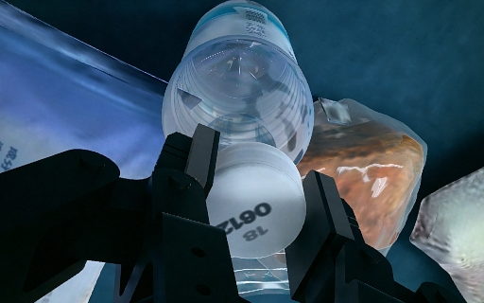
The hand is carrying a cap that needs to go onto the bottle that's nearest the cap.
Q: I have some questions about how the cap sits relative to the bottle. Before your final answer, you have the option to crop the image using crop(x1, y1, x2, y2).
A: crop(160, 100, 320, 260)
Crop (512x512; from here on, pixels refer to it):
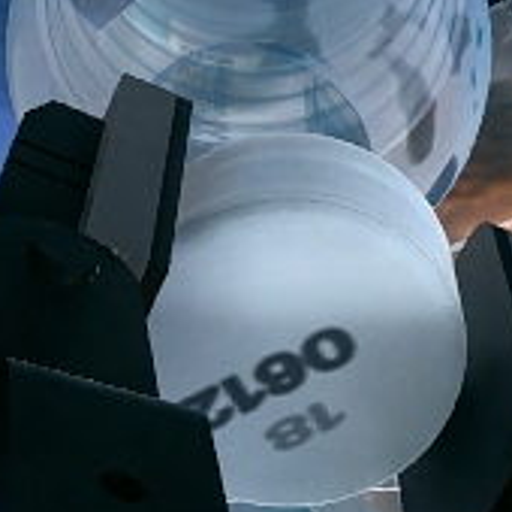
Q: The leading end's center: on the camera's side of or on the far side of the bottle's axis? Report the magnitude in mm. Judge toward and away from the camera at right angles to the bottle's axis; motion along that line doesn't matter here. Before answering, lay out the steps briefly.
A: Leading end at [287, 277], bottle at [245, 227]
Gap along the axis ≈ 4.6 mm
Pushed straight on, it lands at [287, 254]
Its miss has a component of 27.9 px away from the camera
Scale that way ≈ 9.39 px/mm
Offset = 27.9 / 9.39 = 3.0 mm
So: 3.0 mm to the far side
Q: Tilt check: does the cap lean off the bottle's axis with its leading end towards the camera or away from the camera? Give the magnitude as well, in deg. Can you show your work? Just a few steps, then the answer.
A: If it were straight, the cap would be seen about 28° from end-on
It's seen about 28° from end-on
Its tail end leans 28 - 28 = 0°
So: 0 degrees
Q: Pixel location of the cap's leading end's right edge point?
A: [450, 276]
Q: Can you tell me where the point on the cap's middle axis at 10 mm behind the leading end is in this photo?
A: [288, 330]
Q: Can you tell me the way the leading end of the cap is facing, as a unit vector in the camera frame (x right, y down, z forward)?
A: [0.01, -0.41, 0.91]
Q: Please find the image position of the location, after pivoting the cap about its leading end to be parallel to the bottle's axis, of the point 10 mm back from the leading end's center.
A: [289, 330]
